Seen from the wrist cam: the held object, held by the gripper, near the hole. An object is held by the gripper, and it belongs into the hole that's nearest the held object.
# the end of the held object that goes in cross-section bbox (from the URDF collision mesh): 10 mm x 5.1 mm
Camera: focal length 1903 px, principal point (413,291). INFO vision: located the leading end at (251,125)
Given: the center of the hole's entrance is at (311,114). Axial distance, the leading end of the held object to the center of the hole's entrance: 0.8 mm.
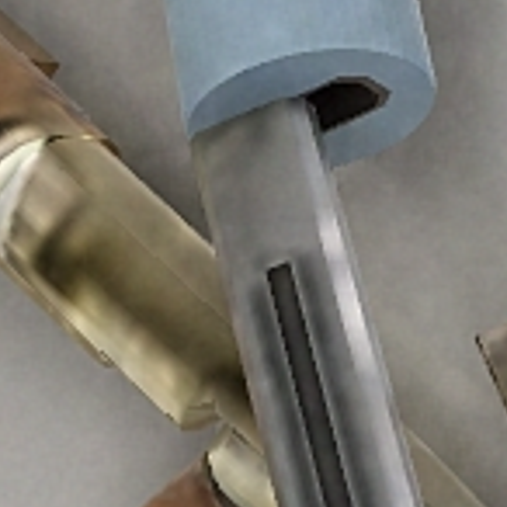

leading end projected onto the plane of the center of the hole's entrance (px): (250,117)
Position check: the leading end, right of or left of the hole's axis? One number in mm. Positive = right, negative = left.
-4.8
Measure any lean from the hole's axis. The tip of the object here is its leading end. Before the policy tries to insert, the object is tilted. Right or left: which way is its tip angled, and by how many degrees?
Left, 4 degrees
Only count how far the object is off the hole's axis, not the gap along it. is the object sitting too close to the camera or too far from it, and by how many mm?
too close to the camera, 1.4 mm
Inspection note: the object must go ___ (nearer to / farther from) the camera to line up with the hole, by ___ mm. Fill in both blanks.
Farther from, 1.4 mm
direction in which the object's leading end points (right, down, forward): [-0.25, -0.90, 0.36]
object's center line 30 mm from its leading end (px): (343,482)
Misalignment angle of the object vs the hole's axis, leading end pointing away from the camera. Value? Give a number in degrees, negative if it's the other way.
-1
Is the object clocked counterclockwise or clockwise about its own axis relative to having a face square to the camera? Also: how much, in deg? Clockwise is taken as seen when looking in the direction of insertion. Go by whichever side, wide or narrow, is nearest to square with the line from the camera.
counterclockwise, 17°
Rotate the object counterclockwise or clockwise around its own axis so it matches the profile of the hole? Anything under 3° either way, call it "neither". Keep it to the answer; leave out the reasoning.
counterclockwise
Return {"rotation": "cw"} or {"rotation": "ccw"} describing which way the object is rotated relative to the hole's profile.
{"rotation": "cw"}
